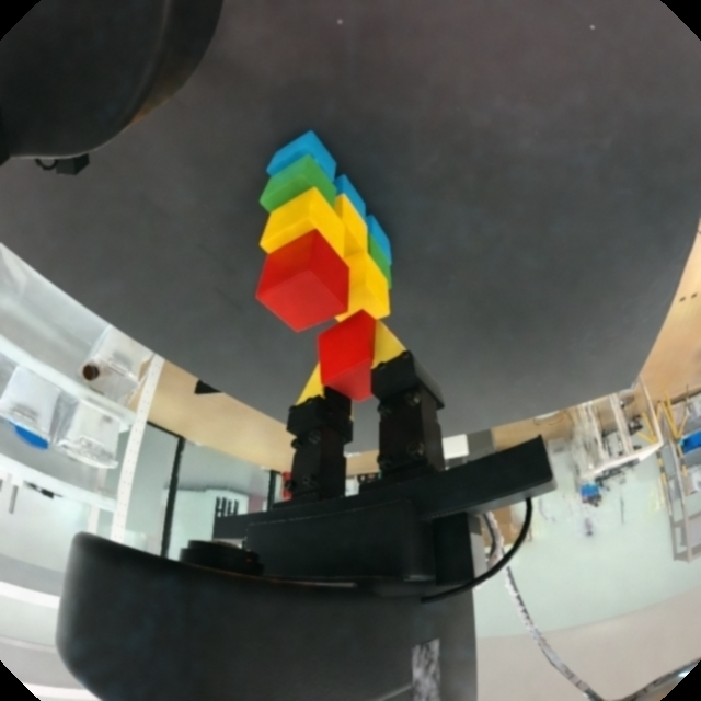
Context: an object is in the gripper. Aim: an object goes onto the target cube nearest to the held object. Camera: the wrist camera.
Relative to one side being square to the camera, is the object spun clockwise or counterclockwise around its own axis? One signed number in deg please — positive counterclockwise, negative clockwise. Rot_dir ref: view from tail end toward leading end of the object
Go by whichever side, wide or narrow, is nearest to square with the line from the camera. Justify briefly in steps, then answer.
Across its leading end, its midline runs from (335, 346) to (380, 321)
Square to the camera, that would run from (328, 338) to (384, 330)
So it's rolled about 33° counterclockwise
Answer: 33
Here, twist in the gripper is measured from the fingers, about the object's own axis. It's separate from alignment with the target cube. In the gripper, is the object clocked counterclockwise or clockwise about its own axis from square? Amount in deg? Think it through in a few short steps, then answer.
Across its leading end, its midline runs from (335, 346) to (380, 321)
Square in the fingers, that would run from (335, 346) to (380, 321)
So it's rolled about 0°
Answer: 0°
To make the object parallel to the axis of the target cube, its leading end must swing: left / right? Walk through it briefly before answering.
Leading end at (356, 334)
20 mm back along its center line: (361, 366)
If it were straight, that would be at (356, 367)
The difference has a component of 5.0 px right
At about 2.03 px/mm, that's 5.0 / 2.03 = 2.5 mm
Its tail end leans asin(2.5 / 20) = 7° that way, so its leading end points left
Answer: right
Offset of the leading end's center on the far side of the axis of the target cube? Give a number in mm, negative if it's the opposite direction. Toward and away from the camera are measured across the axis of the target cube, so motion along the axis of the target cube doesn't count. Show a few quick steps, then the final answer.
Leading end at (356, 334), target cube at (355, 308)
Gap along the axis ≈ 21.3 mm
Pushed straight on, it lands at (357, 304)
Its miss has a component of 4.9 px to the near side
Scale that way ≈ 1.14 px/mm
Offset = 4.9 / 1.14 = 4.3 mm
Answer: -4.3
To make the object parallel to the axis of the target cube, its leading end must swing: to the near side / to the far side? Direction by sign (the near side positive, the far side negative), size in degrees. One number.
1
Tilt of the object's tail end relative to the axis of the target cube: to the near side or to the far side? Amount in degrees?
near side, 1°
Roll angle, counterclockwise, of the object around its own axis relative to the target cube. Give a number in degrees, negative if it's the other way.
8
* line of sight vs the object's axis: 53°
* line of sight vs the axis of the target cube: 49°
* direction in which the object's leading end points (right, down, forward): [-0.10, -0.82, 0.57]
